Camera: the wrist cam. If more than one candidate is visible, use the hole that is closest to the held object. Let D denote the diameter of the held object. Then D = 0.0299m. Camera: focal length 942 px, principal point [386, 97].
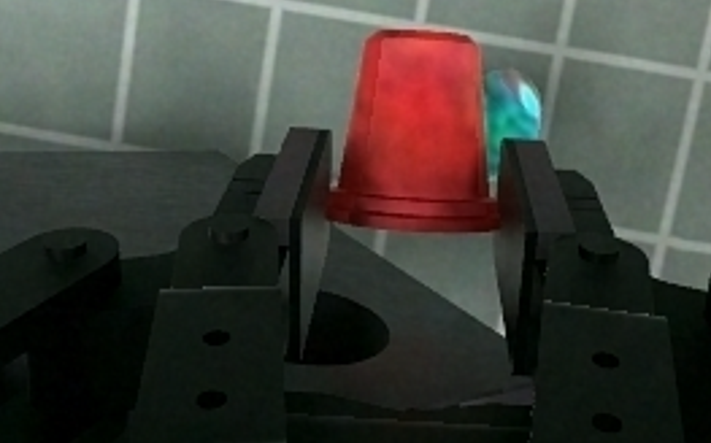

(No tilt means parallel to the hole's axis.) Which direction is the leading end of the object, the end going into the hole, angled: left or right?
right

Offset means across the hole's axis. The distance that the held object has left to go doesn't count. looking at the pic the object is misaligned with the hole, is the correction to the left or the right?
to the left

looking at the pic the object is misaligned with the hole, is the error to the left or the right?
to the right

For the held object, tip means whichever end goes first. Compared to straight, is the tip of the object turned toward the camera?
Yes

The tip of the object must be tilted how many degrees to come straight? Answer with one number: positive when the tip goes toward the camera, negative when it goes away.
-11°
